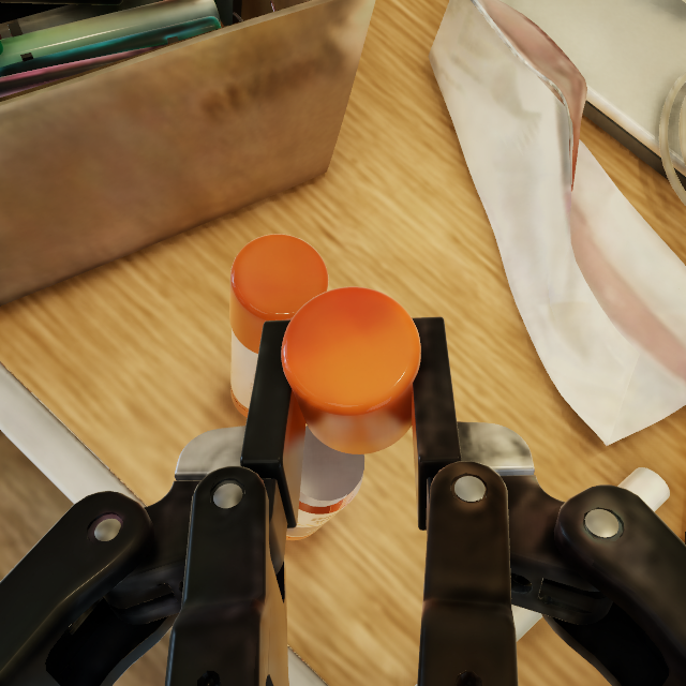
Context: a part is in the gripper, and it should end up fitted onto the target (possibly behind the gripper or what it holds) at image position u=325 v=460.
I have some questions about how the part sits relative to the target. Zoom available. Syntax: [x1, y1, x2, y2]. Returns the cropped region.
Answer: [220, 310, 510, 600]
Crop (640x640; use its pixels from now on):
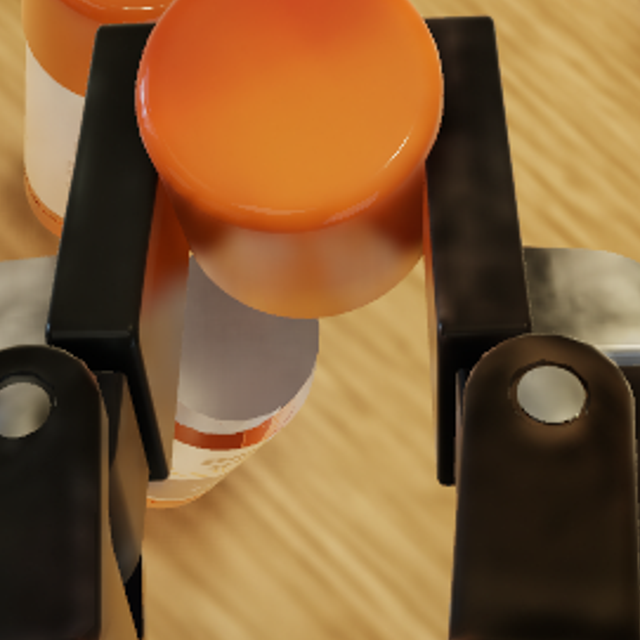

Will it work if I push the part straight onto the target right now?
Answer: No. Tilt the part's top 14° right and 3° toward the bottom of the picture, pivoting on its lower end. Shift the part 2.5 mm left and 6.9 mm toward the bottom of the picture. Then guide it straight on.
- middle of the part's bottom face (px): (308, 190)
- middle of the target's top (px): (233, 331)
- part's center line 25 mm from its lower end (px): (291, 91)
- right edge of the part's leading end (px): (441, 185)
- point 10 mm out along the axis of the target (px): (245, 314)
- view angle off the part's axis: 20°
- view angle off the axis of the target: 14°
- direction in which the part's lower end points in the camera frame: [0.08, 0.41, 0.91]
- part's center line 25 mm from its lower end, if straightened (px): (362, 106)
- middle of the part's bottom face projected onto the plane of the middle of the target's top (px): (253, 276)
